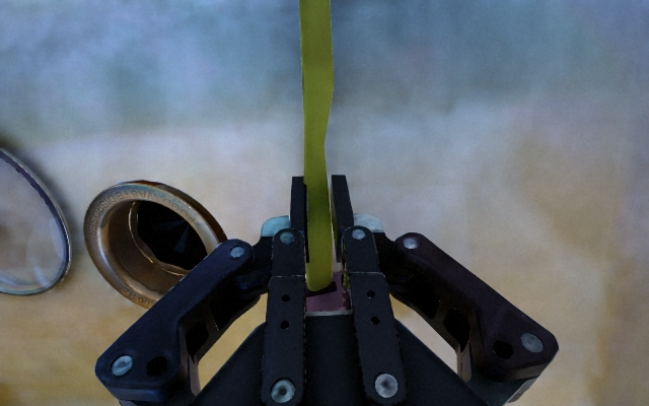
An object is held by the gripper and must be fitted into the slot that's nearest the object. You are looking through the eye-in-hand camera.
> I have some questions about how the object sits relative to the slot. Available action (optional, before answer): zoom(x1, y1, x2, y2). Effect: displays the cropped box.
zoom(270, 200, 390, 320)
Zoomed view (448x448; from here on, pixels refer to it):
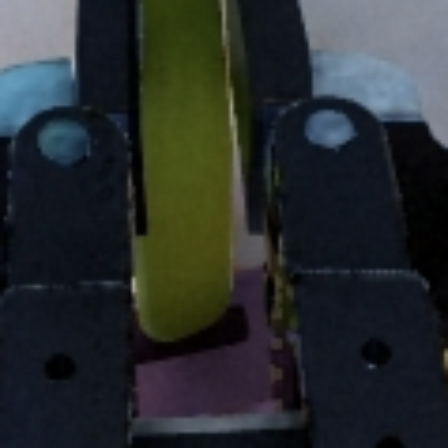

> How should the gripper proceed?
Tilt the object's rear end 8° to the left and 18° nearer to the camera, pivoting on its leading end. Turn it 20° clockwise, as seen from its rear end. Then slide it straight in.
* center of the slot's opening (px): (185, 334)
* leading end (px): (186, 332)
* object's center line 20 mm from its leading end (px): (182, 216)
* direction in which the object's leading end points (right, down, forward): [0.02, 0.90, 0.43]

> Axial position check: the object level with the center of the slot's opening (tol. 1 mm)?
yes
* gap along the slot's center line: 1 mm
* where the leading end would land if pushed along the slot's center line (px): (186, 335)
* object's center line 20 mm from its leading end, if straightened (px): (170, 251)
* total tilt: 20°
